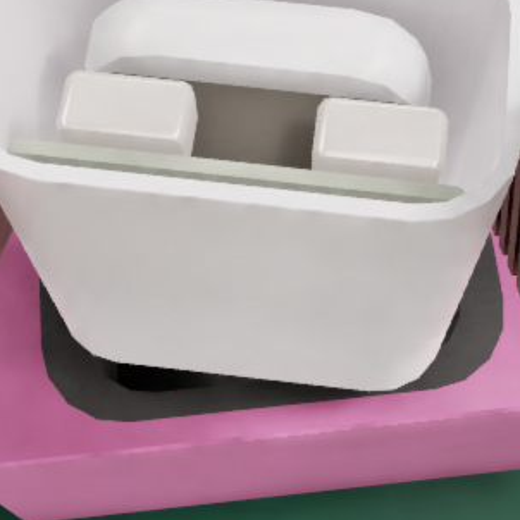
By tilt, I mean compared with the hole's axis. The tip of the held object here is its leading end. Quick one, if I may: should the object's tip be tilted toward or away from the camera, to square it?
Away
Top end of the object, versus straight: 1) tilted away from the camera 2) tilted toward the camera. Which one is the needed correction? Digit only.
2
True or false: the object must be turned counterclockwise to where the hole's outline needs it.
True
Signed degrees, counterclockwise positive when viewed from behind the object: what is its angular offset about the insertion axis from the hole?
-13.0
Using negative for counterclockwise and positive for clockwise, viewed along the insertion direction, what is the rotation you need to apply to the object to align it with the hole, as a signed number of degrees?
-13.0°
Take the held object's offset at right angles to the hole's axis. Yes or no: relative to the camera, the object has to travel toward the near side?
No
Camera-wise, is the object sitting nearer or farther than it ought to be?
nearer
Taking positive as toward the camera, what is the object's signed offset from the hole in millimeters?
+3.4 mm
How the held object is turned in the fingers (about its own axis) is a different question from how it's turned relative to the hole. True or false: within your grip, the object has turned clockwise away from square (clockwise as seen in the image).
True
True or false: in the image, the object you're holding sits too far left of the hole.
True
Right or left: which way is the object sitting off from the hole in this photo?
left
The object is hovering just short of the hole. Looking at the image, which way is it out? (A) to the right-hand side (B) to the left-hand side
B
